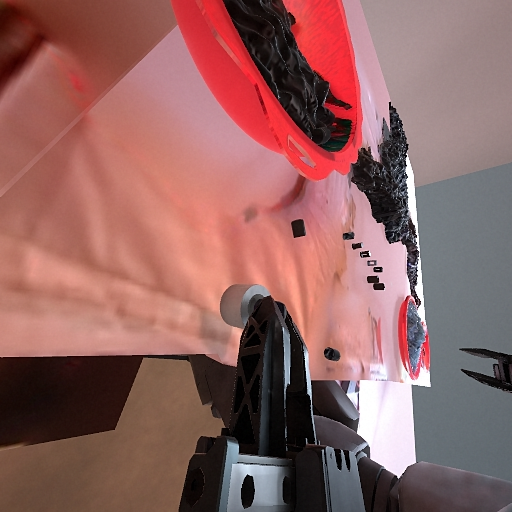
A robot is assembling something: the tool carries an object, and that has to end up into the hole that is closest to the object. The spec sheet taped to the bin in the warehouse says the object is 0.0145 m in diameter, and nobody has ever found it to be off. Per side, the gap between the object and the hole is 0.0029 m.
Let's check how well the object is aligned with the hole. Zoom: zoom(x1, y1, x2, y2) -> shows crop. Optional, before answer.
zoom(210, 240, 310, 340)
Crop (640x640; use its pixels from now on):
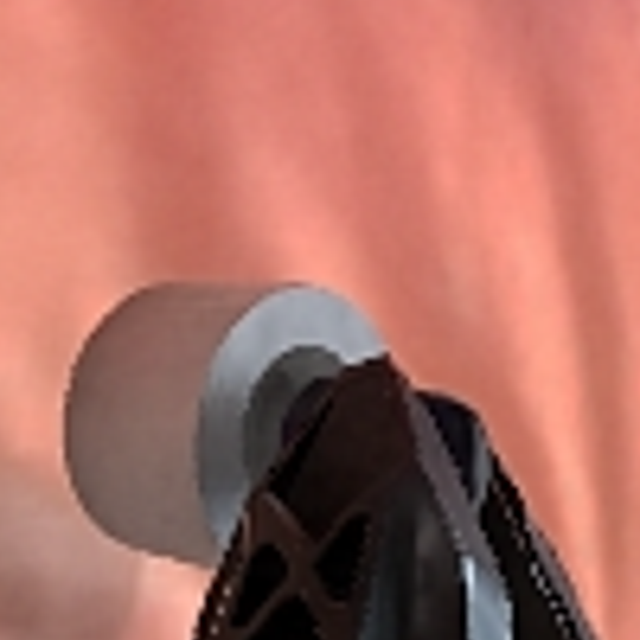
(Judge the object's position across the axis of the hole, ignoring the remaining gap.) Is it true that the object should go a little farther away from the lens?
Yes
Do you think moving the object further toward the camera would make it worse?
Yes
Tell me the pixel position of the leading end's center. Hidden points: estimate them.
(325, 439)
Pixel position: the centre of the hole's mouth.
(305, 432)
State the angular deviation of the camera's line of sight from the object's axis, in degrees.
46
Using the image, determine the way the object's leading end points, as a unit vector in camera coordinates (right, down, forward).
[-0.69, 0.03, 0.72]
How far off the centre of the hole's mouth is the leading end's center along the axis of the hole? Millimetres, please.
6 mm
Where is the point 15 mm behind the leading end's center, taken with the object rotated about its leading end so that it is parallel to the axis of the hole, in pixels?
(426, 454)
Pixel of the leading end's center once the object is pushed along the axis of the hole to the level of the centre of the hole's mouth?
(292, 435)
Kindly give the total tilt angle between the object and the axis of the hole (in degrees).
3
